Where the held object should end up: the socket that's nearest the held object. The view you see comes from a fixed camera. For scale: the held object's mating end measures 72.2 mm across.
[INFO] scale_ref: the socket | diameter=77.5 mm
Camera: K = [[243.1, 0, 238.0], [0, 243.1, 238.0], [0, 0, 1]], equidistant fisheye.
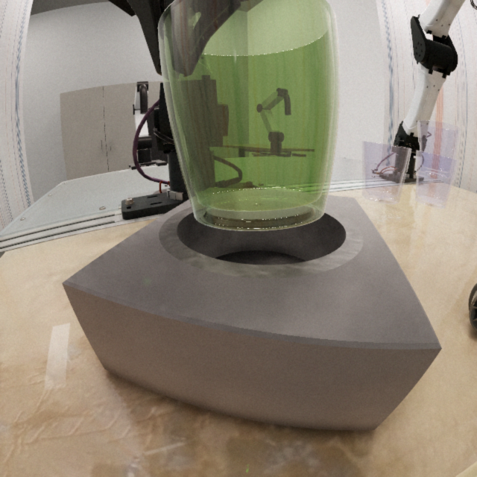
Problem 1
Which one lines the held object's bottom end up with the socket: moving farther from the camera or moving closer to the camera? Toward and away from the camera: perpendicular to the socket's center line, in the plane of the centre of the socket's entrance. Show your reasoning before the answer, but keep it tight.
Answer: Leading end at x=259, y=211, socket at x=261, y=222
Gap along the axis ≈ 3.5 mm
Pushed straight in, it lands at x=259, y=218
Its miss has a component of 3.8 px farther from the camera
Scale that way ≈ 0.72 px/mm
Offset = 3.8 / 0.72 = 5.3 mm
Answer: closer
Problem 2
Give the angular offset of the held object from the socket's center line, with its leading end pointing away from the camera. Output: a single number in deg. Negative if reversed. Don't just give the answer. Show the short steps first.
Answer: If it were straight, the held object would be seen about 72° from end-on
It's seen about 76° from end-on
Its back end leans 76 - 72 = 4° farther from the camera, so its leading end points closer to the camera
Answer: -4
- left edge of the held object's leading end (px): x=196, y=213
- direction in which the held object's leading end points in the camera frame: [0.06, 0.93, 0.35]
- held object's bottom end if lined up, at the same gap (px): x=261, y=215
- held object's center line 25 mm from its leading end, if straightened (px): x=259, y=158
